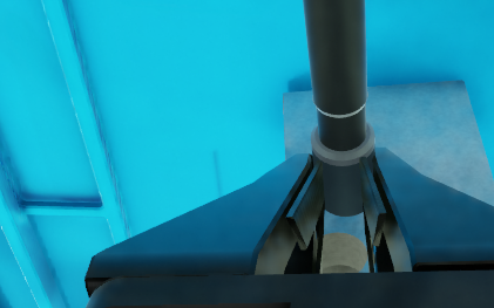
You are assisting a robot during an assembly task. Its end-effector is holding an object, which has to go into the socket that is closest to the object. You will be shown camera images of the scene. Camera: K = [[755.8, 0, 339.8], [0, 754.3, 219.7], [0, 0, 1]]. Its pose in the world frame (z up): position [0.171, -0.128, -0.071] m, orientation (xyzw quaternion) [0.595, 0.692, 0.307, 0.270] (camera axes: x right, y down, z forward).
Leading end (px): x=346, y=195
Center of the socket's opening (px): x=337, y=255
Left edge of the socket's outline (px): x=306, y=256
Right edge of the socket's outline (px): x=367, y=254
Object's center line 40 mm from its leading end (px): x=337, y=56
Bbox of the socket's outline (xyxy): [306, 232, 367, 279]
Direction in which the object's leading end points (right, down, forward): [0.05, 0.60, 0.80]
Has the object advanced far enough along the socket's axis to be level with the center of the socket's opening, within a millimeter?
No
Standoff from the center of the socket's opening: 18.2 mm
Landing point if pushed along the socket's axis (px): x=348, y=247
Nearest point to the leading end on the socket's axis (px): x=334, y=203
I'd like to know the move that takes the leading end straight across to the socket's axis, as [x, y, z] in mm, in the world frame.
[0.5, -2.7, 2.3]
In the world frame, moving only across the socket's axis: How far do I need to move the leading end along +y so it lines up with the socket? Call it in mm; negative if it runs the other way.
-2.7
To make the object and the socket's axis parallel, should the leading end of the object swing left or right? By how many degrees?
Left, 1.1°
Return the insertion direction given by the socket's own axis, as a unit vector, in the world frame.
[0.98, 0.18, 0.00]
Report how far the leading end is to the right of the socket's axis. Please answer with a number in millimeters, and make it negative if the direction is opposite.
2.8
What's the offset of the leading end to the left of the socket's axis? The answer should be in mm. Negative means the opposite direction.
-2.8
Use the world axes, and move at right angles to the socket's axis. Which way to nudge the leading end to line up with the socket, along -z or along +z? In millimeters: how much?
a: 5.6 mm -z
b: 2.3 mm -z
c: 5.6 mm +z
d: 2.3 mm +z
d
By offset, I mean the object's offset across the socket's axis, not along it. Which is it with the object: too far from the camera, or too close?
Too far from the camera, 2.2 mm.
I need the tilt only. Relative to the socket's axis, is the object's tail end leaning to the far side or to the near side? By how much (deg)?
Near side, 5.0°
